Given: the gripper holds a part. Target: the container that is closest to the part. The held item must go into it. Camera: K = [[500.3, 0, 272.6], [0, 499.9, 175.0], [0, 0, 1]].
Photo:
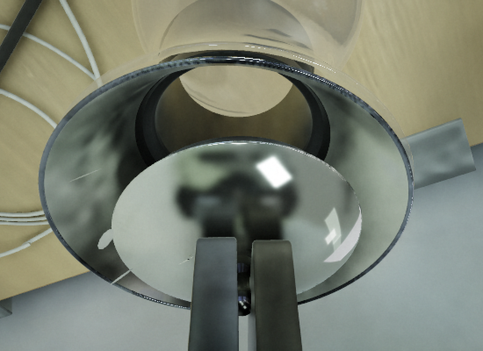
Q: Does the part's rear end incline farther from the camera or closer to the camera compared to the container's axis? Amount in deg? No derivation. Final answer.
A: 1.1 degrees closer
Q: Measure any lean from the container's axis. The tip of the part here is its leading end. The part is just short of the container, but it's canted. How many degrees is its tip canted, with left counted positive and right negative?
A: +3.7°
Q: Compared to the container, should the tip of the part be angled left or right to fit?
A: Right.
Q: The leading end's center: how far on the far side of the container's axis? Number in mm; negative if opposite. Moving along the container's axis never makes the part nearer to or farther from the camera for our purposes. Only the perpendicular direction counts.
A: -4.2
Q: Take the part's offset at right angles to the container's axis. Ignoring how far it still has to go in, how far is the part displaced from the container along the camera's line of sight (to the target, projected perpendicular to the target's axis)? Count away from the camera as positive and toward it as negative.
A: -4.2 mm
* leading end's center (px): (238, 211)
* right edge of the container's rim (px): (402, 225)
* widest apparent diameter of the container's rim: 357 px
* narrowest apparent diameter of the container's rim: 244 px
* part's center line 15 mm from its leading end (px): (240, 268)
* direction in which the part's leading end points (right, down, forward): [-0.08, -0.68, 0.73]
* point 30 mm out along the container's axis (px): (224, 339)
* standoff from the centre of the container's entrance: 2.3 mm
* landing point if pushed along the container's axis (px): (239, 203)
